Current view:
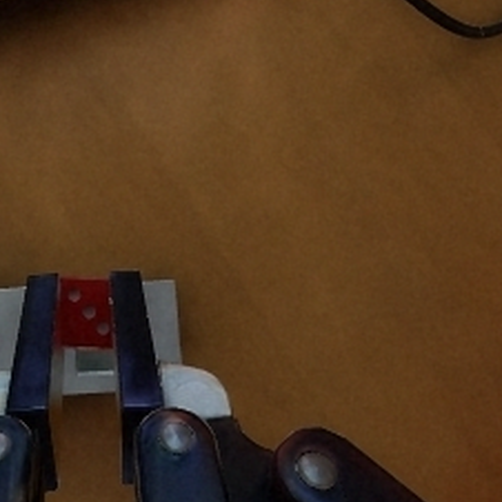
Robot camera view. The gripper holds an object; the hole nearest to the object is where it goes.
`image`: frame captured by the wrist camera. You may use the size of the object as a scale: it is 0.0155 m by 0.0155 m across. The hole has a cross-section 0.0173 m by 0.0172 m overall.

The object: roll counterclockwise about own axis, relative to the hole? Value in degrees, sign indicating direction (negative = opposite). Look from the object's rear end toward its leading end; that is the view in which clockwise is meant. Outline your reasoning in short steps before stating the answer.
Across its leading end, its midline runs from (60, 316) to (121, 319)
Matched to the hole, that would run from (60, 320) to (121, 316)
So it's rolled about 6° clockwise
=> -6

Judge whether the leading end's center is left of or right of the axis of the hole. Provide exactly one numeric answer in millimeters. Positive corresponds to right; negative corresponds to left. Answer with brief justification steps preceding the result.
Leading end at (91, 318), hole at (101, 346)
Gap along the axis ≈ 35.3 mm
Pushed straight in, it lands at (89, 313)
Its miss has a component of 12.1 px left
Scale that way ≈ 3.1 px/mm
Offset = 12.1 / 3.1 = 3.9 mm
=> -3.9

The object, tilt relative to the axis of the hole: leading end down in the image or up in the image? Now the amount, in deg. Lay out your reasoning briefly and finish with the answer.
Leading end at (91, 318)
10 mm back along its center line: (89, 313)
If it were straight, that would be at (91, 320)
The difference has a component of 6.6 px up in the image
At about 4.39 px/mm, that's 6.6 / 4.39 = 1.5 mm
Its rear end leans asin(1.5 / 10) = 9° that way, so its leading end points down in the image
=> 9 degrees down

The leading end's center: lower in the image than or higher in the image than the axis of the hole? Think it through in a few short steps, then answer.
Leading end at (91, 318), hole at (101, 346)
Gap along the axis ≈ 35.3 mm
Pushed straight in, it lands at (89, 313)
Its miss has a component of 33.1 px up in the image
Scale that way ≈ 3.22 px/mm
Offset = 33.1 / 3.22 = 10.3 mm
=> higher

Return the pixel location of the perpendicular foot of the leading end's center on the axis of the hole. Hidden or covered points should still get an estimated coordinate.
(106, 360)
